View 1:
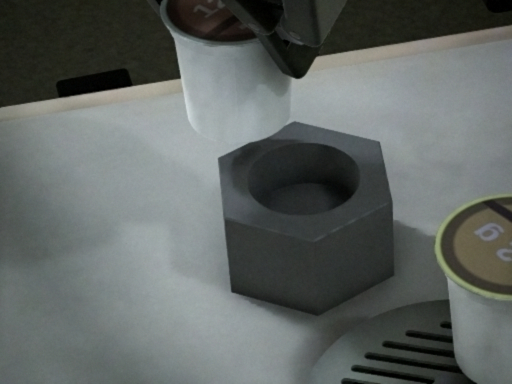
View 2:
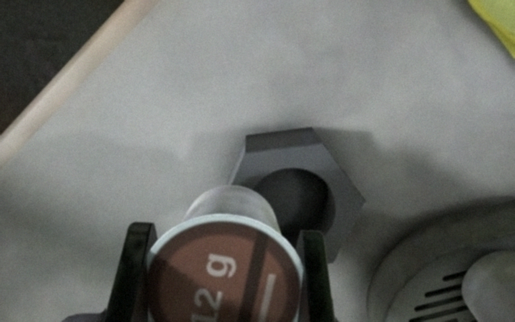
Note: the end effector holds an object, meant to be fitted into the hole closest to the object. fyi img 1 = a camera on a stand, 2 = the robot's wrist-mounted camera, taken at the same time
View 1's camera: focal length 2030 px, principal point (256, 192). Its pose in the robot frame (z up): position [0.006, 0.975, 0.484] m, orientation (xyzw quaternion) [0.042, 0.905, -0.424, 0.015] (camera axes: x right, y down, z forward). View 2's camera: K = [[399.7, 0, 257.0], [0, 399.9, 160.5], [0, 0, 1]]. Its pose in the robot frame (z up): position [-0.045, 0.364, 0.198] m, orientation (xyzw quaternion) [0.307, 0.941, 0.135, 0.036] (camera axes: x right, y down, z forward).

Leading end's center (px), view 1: (239, 113)
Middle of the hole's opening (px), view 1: (303, 178)
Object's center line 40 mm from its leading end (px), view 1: (233, 18)
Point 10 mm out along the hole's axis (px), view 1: (302, 155)
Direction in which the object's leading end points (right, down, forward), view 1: [0.05, 0.78, 0.62]
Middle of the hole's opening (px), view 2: (291, 210)
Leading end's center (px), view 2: (231, 227)
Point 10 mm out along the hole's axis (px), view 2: (293, 220)
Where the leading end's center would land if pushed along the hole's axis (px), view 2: (233, 209)
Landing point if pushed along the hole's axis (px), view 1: (243, 155)
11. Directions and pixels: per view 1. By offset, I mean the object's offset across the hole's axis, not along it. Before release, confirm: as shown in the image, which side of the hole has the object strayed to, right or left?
Left
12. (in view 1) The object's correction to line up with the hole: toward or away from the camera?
Toward
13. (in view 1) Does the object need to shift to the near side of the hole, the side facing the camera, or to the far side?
near
